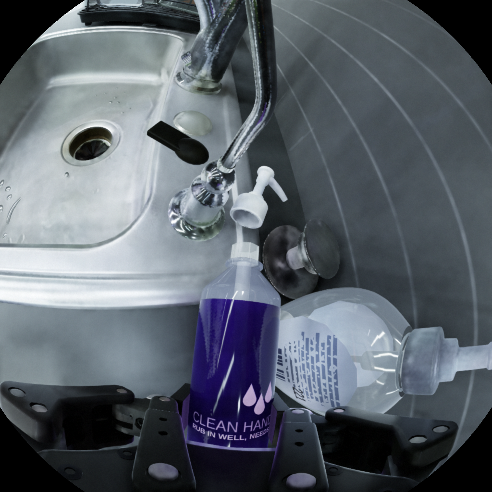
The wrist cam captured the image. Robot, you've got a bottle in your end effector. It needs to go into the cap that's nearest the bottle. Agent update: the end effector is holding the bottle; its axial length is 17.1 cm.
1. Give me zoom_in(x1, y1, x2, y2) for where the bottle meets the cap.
zoom_in(140, 170, 310, 340)
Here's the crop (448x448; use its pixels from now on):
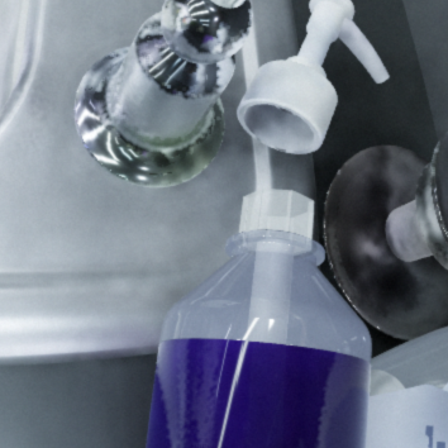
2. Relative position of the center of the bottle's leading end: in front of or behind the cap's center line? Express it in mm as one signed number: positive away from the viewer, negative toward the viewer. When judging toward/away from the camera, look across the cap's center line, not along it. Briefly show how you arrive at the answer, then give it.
Leading end at (279, 204), cap at (278, 128)
Gap along the axis ≈ 19.9 mm
Pushed straight in, it lands at (305, 141)
Its miss has a component of 0.9 px away from the viewer
Scale that way ≈ 1.94 px/mm
Offset = 0.9 / 1.94 = 0.5 mm
=> 0.5
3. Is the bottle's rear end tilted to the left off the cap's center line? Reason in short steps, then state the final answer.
Leading end at (279, 204)
50 mm back along its center line: (259, 410)
If it were straight, that would be at (200, 395)
The difference has a component of 59.4 px to the right
At about 4.51 px/mm, that's 59.4 / 4.51 = 13.2 mm
Its rear end leans asin(13.2 / 50) = 15° that way, so its leading end points to the left
=> No
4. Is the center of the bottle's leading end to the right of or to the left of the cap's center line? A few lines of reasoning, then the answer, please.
Leading end at (279, 204), cap at (278, 128)
Gap along the axis ≈ 19.9 mm
Pushed straight in, it lands at (305, 141)
Its miss has a component of 30.1 px to the right
Scale that way ≈ 3.79 px/mm
Offset = 30.1 / 3.79 = 7.9 mm
=> Right
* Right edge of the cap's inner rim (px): (313, 143)
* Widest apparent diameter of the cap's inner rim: 76 px
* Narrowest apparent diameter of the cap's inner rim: 39 px
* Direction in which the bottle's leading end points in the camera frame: [0.09, -0.90, 0.43]
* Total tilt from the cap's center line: 15°
